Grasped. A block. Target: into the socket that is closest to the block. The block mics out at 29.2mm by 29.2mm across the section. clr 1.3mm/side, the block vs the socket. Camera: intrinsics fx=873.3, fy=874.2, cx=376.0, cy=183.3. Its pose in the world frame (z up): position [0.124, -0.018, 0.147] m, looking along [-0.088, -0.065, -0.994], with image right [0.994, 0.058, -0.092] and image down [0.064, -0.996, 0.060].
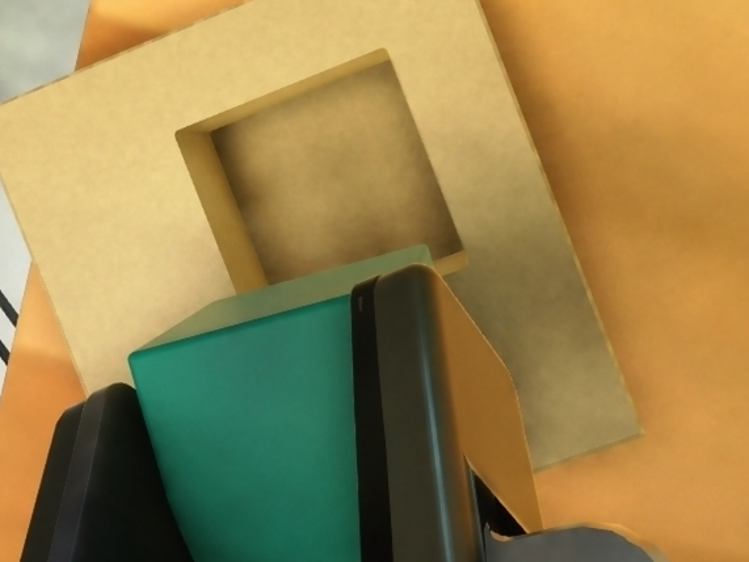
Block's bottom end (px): [348, 381]
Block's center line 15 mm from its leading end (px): [331, 418]
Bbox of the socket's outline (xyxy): [172, 46, 470, 344]
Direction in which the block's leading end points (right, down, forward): [0.10, -0.04, 0.99]
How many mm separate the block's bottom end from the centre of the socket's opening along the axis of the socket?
Can't tell exactly from nearly end-on: about 5 to 18 mm. A look from the side would settle it.
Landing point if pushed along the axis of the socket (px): [356, 364]
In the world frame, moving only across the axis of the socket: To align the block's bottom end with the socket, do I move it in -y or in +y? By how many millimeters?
22.6 mm +y
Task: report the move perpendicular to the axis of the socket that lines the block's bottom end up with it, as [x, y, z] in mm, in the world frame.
[-6.3, 22.6, 0.0]
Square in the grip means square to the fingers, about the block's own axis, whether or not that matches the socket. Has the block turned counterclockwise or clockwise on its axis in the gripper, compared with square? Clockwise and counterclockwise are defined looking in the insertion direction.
Clockwise
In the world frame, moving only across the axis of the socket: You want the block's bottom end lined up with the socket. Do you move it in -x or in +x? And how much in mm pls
6.3 mm -x
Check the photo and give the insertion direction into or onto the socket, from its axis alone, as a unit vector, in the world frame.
[0.00, 0.00, -1.00]
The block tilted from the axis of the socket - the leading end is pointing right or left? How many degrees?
0 degrees
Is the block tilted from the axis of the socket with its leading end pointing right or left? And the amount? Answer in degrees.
0 degrees
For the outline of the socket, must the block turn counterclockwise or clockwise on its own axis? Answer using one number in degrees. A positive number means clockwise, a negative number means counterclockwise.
-5
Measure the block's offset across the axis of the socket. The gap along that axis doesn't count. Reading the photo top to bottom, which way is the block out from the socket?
Toward the bottom
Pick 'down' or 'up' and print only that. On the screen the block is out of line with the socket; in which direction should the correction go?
up
